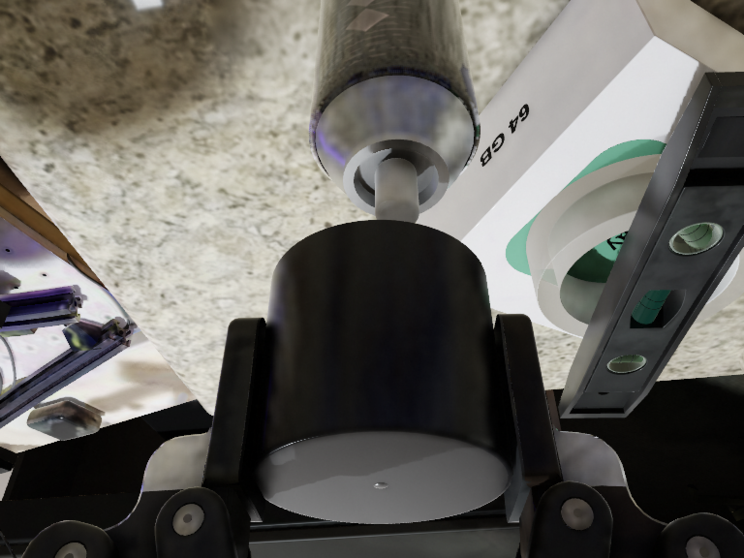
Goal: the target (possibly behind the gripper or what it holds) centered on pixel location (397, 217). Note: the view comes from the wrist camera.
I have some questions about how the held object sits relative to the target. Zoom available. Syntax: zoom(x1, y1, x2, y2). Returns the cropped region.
zoom(170, 110, 490, 430)
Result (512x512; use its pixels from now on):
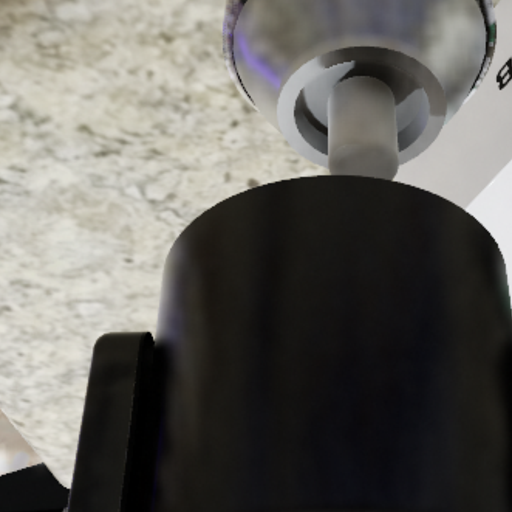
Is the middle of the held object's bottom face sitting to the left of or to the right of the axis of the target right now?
left
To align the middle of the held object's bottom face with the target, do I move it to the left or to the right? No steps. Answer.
right
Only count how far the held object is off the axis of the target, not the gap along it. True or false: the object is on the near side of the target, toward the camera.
True
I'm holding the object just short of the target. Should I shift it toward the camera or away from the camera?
I should shift it away from the camera.
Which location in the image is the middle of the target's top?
[363, 171]
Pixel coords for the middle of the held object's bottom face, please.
[334, 290]
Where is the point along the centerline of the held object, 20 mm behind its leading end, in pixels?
[335, 407]
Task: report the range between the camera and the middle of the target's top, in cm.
17.1 cm
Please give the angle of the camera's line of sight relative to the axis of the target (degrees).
46
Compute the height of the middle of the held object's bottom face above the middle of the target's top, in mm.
27
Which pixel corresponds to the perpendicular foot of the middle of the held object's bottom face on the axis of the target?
[368, 297]
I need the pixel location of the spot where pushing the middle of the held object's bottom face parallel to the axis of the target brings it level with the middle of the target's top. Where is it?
[332, 163]
